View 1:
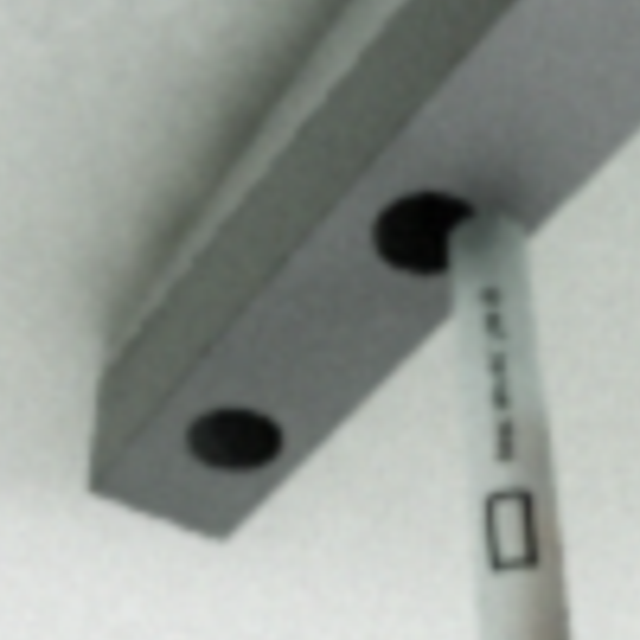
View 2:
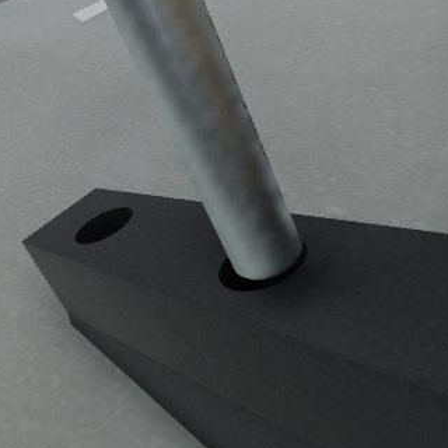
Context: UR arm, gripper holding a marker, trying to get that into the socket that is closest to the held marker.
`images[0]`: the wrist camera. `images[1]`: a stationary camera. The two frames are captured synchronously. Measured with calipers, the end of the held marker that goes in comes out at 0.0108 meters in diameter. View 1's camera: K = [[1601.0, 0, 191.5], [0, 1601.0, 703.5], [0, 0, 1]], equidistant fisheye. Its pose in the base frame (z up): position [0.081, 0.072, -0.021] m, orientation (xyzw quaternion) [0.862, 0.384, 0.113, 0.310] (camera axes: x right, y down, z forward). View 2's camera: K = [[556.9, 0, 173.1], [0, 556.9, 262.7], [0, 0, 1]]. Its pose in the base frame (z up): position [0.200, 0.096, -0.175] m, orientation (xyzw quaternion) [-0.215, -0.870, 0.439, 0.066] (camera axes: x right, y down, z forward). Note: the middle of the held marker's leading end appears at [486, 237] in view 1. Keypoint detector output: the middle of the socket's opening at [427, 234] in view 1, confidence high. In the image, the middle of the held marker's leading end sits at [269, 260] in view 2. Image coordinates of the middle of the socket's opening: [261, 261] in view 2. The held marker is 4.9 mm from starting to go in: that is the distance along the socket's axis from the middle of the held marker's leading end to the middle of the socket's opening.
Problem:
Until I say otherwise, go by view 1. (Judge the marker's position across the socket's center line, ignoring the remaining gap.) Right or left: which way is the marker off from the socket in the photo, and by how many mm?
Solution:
Right, 8 mm
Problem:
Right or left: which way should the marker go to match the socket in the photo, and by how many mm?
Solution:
Left, 8 mm
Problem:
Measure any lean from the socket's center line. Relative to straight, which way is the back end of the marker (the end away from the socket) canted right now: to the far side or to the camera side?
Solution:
Far side
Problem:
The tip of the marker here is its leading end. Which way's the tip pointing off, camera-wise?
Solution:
Toward the camera.
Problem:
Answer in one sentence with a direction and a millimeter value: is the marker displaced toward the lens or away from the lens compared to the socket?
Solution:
It is displaced 3 mm toward the lens.
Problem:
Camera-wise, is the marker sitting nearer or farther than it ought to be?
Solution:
nearer
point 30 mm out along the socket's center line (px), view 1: [440, 388]
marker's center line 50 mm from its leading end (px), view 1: [516, 531]
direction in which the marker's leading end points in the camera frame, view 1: [0.04, -0.87, 0.49]
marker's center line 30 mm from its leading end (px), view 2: [188, 76]
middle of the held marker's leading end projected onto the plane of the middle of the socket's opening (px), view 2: [279, 285]
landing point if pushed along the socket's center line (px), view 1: [483, 214]
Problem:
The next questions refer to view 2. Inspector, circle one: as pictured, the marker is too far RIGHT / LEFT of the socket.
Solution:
Right
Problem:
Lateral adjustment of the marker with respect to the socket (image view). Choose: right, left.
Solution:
Left
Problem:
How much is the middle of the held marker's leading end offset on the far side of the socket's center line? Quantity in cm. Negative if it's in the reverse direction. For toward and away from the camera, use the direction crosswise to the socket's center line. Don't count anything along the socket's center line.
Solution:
-0.8
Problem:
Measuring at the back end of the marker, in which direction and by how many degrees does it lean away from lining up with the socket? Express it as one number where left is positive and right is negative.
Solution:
+2°
